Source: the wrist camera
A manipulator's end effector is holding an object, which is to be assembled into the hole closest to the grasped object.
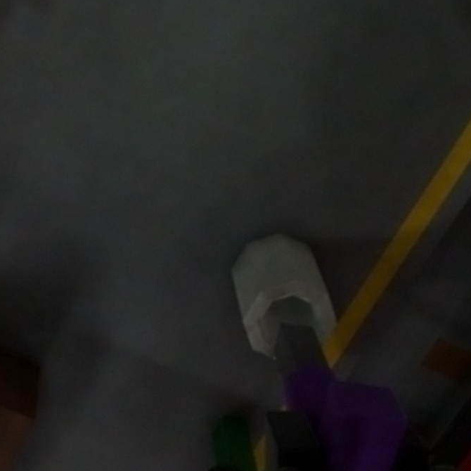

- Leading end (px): x=291, y=333
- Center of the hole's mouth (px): x=290, y=322
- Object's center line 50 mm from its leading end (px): x=340, y=467
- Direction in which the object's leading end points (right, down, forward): [-0.03, -0.23, 0.97]
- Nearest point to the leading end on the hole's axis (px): x=298, y=348
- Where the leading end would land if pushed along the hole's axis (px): x=283, y=307
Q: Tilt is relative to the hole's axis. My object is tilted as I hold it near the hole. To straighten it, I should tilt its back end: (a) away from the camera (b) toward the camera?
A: a
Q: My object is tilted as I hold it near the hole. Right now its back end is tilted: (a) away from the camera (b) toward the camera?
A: b
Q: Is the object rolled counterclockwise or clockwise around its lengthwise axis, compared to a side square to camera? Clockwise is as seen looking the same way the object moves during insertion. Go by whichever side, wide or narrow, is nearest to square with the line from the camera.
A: Clockwise
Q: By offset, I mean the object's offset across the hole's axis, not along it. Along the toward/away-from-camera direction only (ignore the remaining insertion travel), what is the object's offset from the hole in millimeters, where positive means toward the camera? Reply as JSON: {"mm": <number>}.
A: {"mm": 5}
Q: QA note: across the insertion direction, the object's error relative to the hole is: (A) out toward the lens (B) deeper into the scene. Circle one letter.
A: A
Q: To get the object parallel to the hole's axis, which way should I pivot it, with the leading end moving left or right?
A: Right
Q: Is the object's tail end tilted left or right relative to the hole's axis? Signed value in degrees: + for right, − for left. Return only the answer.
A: 2
